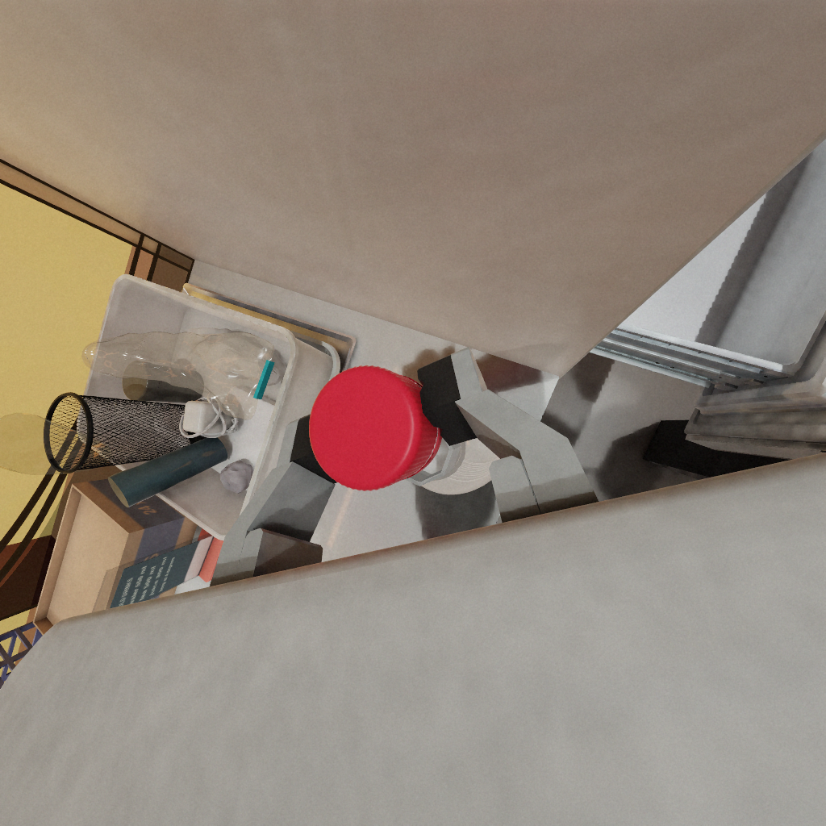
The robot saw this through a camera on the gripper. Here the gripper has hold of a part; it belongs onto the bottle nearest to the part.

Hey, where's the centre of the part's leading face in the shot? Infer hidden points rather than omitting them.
[392, 427]
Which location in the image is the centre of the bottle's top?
[418, 450]
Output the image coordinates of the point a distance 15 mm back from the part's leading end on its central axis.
[370, 427]
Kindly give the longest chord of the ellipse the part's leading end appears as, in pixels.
103
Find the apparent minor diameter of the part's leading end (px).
95
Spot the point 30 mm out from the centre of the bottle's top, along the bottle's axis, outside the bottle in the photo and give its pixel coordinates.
[384, 459]
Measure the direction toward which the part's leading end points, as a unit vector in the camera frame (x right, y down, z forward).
[0.31, 0.04, 0.95]
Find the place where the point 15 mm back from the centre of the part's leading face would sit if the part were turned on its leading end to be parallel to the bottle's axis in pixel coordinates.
[370, 427]
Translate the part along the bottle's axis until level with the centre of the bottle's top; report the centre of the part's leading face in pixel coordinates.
[413, 426]
